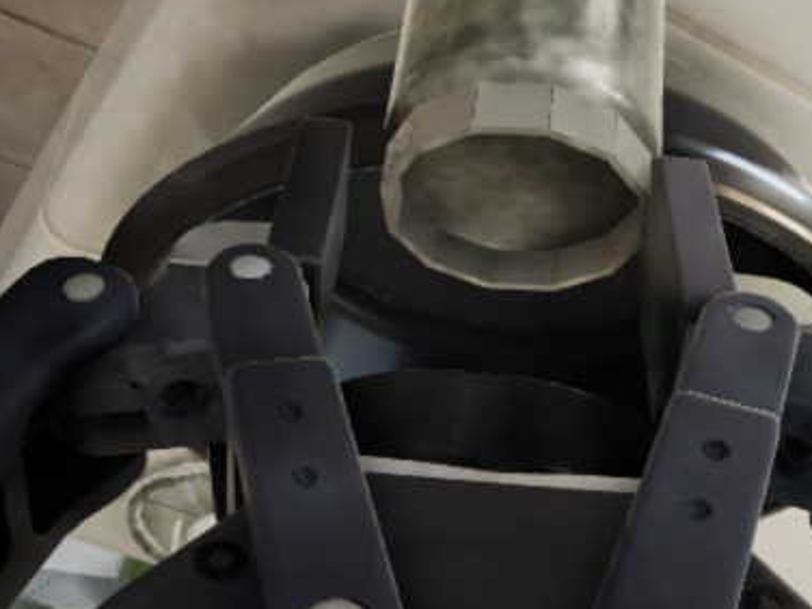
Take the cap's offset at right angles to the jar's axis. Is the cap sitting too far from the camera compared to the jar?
No

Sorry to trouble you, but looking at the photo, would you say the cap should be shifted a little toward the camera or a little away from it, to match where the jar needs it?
away

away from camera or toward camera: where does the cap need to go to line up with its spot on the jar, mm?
away from camera, 2.9 mm

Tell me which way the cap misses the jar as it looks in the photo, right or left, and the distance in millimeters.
Left, 1.6 millimeters

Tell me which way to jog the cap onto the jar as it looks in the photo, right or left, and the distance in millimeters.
Right, 1.6 millimeters

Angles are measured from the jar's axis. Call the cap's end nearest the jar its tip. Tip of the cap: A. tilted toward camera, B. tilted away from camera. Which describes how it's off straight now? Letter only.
A
